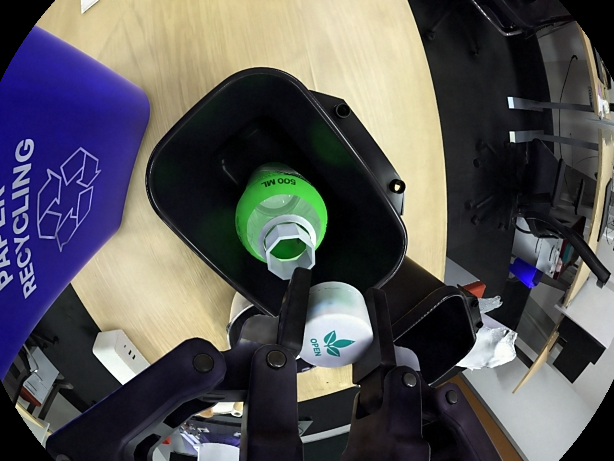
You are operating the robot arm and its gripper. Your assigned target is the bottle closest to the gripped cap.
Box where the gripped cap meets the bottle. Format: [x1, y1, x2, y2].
[250, 180, 430, 360]
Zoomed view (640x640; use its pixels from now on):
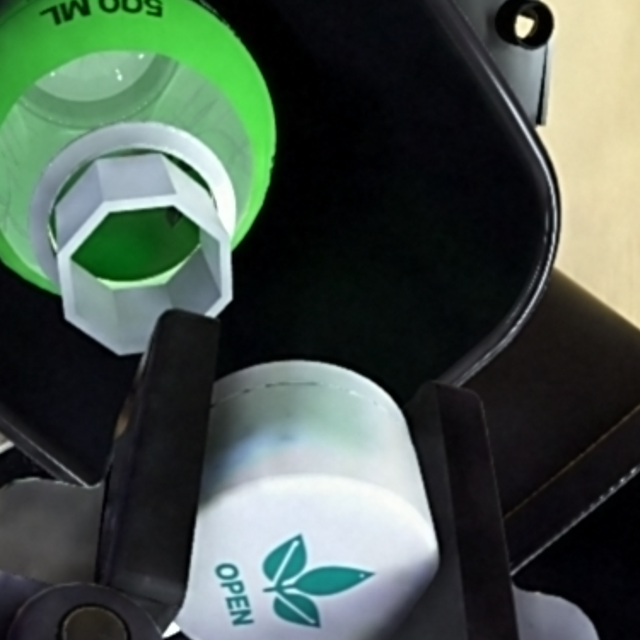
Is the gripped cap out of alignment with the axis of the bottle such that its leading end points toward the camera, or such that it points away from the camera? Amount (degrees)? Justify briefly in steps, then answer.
If it were straight, the gripped cap would be seen about 42° from end-on
It's seen about 39° from end-on
Its tail end leans 42 - 39 = 3° toward the camera, so its leading end points away from the camera
So: Away, 3°
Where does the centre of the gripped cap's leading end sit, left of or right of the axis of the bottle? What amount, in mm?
Right, 9.0 mm
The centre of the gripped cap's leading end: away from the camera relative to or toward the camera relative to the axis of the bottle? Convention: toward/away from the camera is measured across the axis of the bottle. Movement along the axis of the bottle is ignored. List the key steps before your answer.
Leading end at (288, 461), bottle at (146, 277)
Gap along the axis ≈ 22.5 mm
Pushed straight on, it lands at (247, 364)
Its miss has a component of 114.4 px away from the camera
Scale that way ≈ 6.21 px/mm
Offset = 114.4 / 6.21 = 18.4 mm
So: Away
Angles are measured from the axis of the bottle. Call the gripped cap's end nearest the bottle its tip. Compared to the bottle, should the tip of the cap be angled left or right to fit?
Left.
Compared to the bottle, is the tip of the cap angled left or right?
Right.
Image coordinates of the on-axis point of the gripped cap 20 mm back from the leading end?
(297, 581)
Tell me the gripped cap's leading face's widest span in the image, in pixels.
245 px
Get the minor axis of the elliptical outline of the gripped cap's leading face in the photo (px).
185 px
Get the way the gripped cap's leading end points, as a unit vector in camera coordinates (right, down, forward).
[0.03, -0.34, 0.94]
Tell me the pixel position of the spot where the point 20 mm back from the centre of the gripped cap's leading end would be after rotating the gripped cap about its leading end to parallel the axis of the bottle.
(338, 577)
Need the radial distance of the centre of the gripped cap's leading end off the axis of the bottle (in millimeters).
20.5 mm
